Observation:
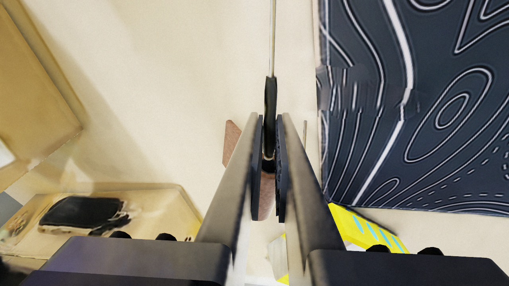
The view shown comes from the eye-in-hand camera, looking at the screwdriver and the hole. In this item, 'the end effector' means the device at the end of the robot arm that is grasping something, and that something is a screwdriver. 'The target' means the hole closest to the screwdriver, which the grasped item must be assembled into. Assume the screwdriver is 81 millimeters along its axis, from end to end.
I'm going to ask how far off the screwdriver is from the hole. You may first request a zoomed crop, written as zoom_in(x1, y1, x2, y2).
zoom_in(230, 110, 330, 210)
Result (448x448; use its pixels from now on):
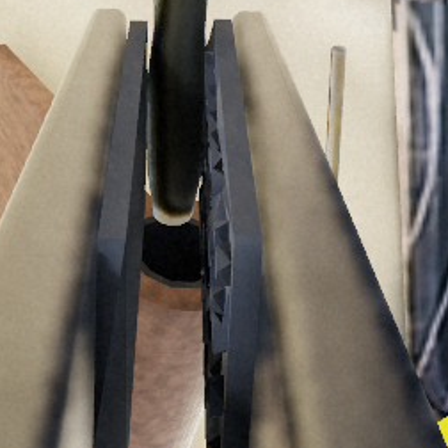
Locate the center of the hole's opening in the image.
(177, 249)
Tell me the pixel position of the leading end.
(172, 212)
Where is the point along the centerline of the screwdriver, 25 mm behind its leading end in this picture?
(178, 41)
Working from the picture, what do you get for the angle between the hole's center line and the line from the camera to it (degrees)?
45°
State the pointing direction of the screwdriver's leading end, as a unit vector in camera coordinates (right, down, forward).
[0.01, 0.79, 0.61]
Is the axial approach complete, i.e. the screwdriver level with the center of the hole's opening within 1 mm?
No
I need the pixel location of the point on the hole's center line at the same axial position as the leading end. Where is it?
(187, 216)
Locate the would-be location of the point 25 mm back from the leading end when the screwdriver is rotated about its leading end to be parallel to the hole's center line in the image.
(217, 52)
